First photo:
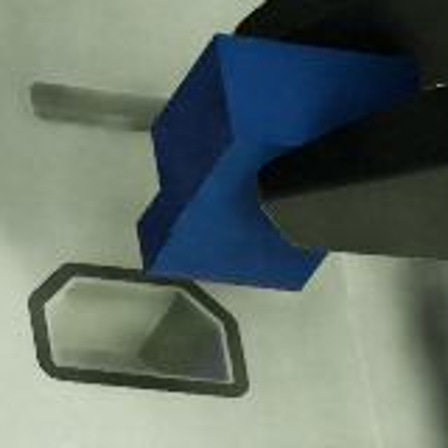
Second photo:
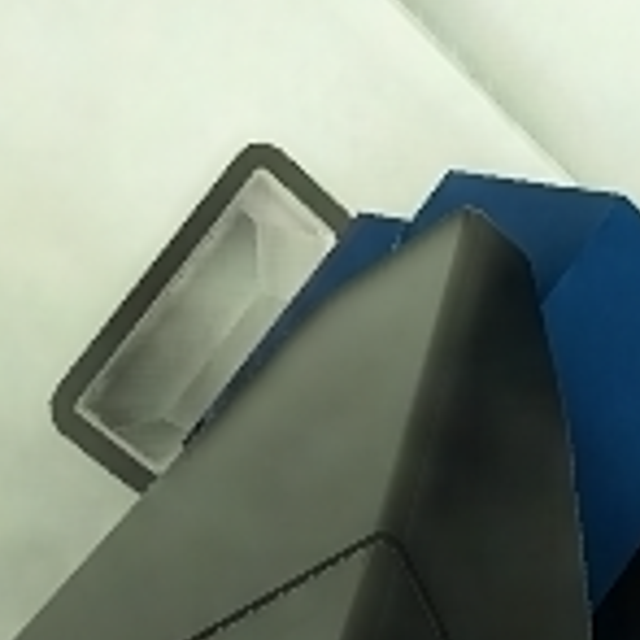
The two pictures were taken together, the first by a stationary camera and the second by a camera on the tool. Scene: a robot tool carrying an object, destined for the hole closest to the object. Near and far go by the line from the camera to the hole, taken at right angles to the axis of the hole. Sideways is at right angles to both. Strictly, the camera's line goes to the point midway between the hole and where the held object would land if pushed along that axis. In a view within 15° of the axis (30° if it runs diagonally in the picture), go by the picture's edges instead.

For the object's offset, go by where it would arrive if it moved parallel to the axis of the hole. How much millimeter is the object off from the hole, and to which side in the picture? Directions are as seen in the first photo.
2.0 mm to the right
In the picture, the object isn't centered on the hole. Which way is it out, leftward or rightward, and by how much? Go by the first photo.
Rightward, 2.0 mm
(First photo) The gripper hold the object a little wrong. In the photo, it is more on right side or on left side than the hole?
Right side
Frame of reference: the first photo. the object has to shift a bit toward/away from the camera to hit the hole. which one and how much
away, 1.4 mm
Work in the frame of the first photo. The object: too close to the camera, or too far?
Too close
